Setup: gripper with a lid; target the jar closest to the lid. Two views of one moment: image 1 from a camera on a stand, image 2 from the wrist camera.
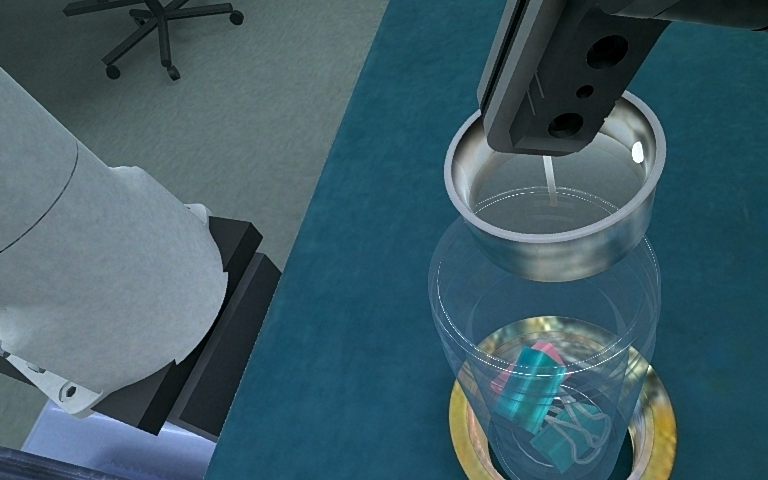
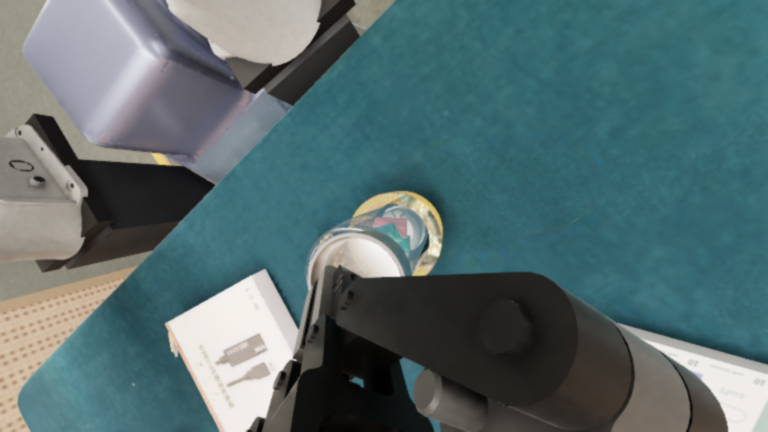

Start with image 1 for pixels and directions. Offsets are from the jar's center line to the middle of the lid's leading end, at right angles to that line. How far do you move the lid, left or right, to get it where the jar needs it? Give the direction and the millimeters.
6 mm left
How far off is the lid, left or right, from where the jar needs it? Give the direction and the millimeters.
6 mm right
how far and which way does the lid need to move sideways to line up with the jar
6 mm left
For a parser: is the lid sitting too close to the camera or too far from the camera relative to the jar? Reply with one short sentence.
It is too far from the camera.
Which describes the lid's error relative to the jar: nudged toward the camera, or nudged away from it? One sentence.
It's nudged away from the camera.
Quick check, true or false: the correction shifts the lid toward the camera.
True
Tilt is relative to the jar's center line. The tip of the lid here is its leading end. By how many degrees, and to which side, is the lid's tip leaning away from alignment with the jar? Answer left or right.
4 degrees, right
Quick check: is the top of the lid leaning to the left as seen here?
Yes.
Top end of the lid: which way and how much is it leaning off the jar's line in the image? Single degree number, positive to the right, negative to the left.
-4°
